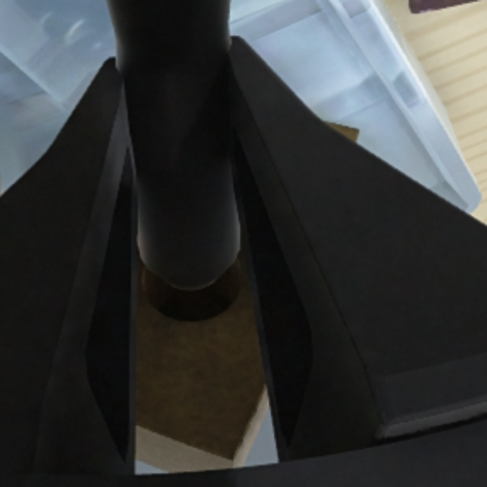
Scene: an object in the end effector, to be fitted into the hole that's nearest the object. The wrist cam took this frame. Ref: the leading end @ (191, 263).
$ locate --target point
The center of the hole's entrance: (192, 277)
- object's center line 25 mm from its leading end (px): (185, 198)
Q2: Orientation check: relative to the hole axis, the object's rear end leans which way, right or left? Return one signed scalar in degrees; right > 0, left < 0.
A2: 0
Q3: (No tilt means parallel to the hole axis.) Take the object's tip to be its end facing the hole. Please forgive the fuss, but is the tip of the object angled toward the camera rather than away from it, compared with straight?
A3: Yes
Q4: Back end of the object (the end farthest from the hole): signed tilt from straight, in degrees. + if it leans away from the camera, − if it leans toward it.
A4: 3°
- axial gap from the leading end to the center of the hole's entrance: 4.2 mm
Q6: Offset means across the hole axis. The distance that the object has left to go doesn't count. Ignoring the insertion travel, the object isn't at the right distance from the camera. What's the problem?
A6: It's too far from the camera.
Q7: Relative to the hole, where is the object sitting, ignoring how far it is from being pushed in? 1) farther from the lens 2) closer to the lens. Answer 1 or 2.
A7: 1
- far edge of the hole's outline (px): (189, 235)
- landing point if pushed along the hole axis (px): (191, 271)
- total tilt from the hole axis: 3 degrees
